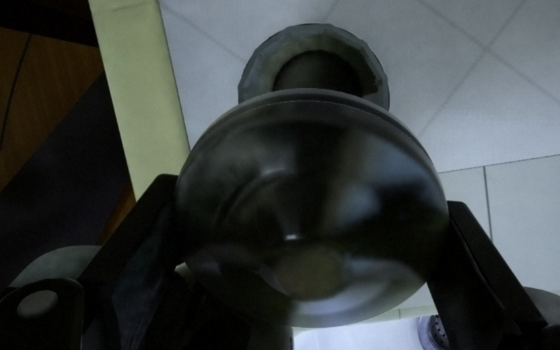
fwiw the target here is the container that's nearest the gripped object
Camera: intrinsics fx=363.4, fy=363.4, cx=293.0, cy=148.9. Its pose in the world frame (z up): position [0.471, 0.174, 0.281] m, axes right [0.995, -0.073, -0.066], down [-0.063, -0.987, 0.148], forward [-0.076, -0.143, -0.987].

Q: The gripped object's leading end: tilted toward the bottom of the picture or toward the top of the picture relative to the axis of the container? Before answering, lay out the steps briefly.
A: Leading end at (308, 207)
20 mm back along its center line: (306, 261)
If it were straight, that would be at (305, 234)
The difference has a component of 29.0 px toward the bottom of the picture
At about 4.3 px/mm, that's 29.0 / 4.3 = 6.7 mm
Its tail end leans asin(6.7 / 20) = 20° that way, so its leading end points toward the top of the picture
=> up
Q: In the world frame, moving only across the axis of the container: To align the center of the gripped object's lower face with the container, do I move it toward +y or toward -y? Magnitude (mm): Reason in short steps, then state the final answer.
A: Move to the right ≈ 0.5 mm, along [1.00, -0.07, 0.00]
Move toward the bottom of the picture ≈ -27.6 mm, along [-0.07, -1.00, 0.00]
y: 0.5 × -0.07 + -27.6 × -1.0 = 27.6 mm
=> +y, 27.6 mm
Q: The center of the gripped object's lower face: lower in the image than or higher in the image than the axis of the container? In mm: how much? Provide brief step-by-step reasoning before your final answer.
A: Leading end at (308, 207), container at (312, 101)
Gap along the axis ≈ 51.3 mm
Pushed straight on, it lands at (311, 169)
Its miss has a component of 67.6 px toward the bottom of the picture
Scale that way ≈ 2.45 px/mm
Offset = 67.6 / 2.45 = 27.6 mm
=> lower, 27.6 mm
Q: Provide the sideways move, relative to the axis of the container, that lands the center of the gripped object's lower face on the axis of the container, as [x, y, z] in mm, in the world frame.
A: [2.5, 27.5, 0.0]
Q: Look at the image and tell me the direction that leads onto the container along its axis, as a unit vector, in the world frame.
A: [0.00, 0.00, -1.00]
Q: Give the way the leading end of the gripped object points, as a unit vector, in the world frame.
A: [0.02, 0.34, -0.94]
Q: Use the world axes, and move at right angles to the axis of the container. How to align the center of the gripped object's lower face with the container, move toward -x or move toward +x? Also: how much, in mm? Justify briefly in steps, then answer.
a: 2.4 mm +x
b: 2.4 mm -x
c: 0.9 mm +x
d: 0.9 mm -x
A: Move to the right ≈ 0.5 mm, along [1.00, -0.07, 0.00]
Move toward the bottom of the picture ≈ -27.6 mm, along [-0.07, -1.00, 0.00]
x: 0.5 × 1.0 + -27.6 × -0.07 = 2.4 mm
=> a
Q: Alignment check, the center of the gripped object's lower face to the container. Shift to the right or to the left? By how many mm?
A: right, 0.5 mm
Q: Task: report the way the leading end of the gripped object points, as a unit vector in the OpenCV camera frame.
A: [0.05, -0.47, 0.88]
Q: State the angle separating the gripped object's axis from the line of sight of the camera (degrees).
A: 37°
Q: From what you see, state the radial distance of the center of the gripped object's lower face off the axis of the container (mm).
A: 27.6 mm
